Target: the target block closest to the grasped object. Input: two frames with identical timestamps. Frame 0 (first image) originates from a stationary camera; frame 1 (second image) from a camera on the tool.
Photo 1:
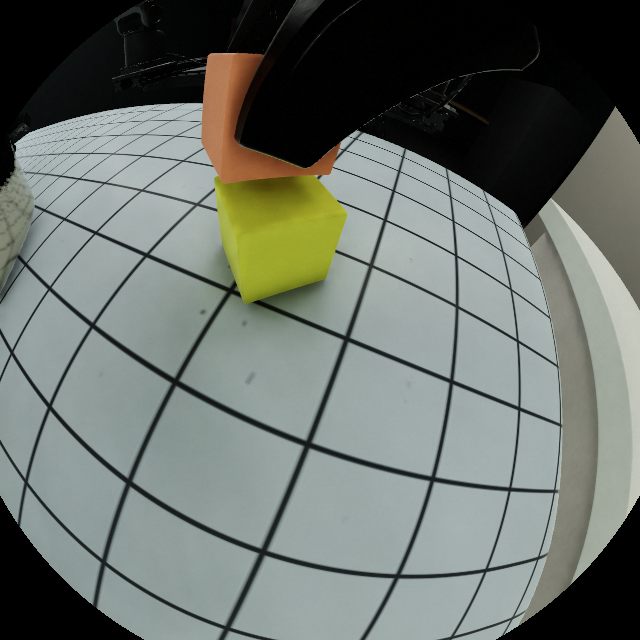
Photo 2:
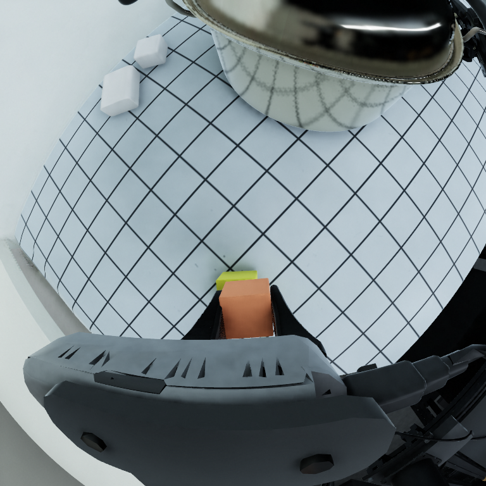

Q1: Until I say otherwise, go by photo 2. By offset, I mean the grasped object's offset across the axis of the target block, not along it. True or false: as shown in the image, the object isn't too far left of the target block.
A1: True

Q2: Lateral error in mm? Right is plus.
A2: 9.6 mm

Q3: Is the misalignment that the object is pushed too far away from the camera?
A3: No

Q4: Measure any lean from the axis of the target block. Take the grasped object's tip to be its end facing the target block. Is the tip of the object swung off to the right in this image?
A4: No.

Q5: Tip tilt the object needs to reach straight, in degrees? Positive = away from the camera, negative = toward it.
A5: +4°

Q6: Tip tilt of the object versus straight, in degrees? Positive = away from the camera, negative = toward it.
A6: -4°

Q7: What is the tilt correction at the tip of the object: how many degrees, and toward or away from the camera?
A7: 4° away from the camera

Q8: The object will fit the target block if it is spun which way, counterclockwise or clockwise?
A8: clockwise
